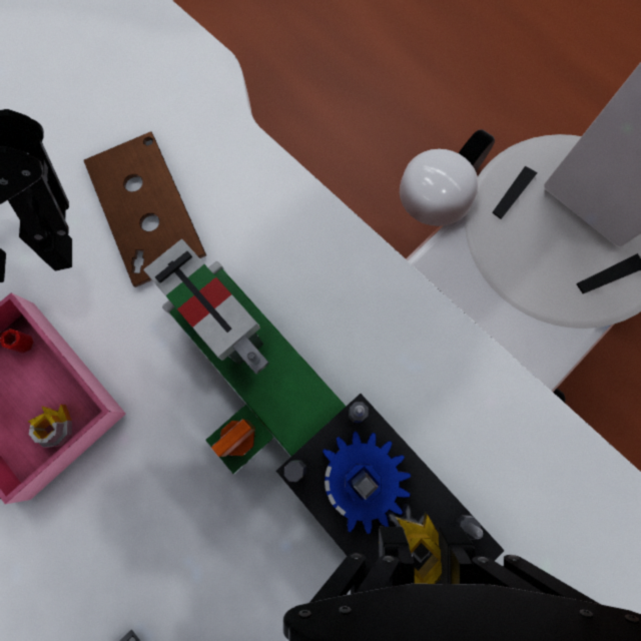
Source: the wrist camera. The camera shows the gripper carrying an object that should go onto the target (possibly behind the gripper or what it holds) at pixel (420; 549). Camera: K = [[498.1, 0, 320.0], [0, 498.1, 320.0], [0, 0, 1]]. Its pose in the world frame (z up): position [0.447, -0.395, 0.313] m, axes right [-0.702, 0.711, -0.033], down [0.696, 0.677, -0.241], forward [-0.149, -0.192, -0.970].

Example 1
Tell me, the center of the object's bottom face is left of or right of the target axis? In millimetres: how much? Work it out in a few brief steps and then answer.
Leading end at (416, 553), target at (420, 549)
Gap along the axis ≈ 9.3 mm
Pushed straight on, it lands at (413, 548)
Its miss has a component of 7.3 px left
Scale that way ≈ 2.42 px/mm
Offset = 7.3 / 2.42 = 3.0 mm
Final answer: left, 3.0 mm
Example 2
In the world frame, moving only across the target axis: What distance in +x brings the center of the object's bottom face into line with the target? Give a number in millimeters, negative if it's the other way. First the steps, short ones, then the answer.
Move right ≈ 3.0 mm, along [-0.70, 0.71, 0.00]
Move down in the image ≈ 0.4 mm, along [0.71, 0.70, 0.00]
x: 3.0 × -0.7 + 0.4 × 0.71 = -1.8 mm
Final answer: -1.8
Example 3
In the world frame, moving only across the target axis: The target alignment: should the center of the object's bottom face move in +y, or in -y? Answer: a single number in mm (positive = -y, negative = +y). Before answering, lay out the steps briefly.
Move right ≈ 3.0 mm, along [-0.70, 0.71, 0.00]
Move down in the image ≈ 0.4 mm, along [0.71, 0.70, 0.00]
y: 3.0 × 0.71 + 0.4 × 0.7 = 2.4 mm
Final answer: -2.4
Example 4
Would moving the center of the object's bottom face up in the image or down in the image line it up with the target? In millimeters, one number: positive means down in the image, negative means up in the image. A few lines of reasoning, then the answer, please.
Leading end at (416, 553), target at (420, 549)
Gap along the axis ≈ 9.3 mm
Pushed straight on, it lands at (413, 548)
Its miss has a component of 1.1 px up in the image
Scale that way ≈ 2.6 px/mm
Offset = 1.1 / 2.6 = 0.4 mm
Final answer: +0.4
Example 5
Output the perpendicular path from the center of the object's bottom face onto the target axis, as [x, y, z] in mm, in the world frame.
[-1.8, 2.5, 0.0]
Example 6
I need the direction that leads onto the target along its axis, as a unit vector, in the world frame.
[0.00, 0.00, -1.00]
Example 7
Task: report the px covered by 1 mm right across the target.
2.4
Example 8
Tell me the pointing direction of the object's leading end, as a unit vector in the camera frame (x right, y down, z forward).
[0.03, 0.24, 0.97]
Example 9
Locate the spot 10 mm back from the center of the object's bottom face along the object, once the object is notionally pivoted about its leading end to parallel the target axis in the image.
(420, 558)
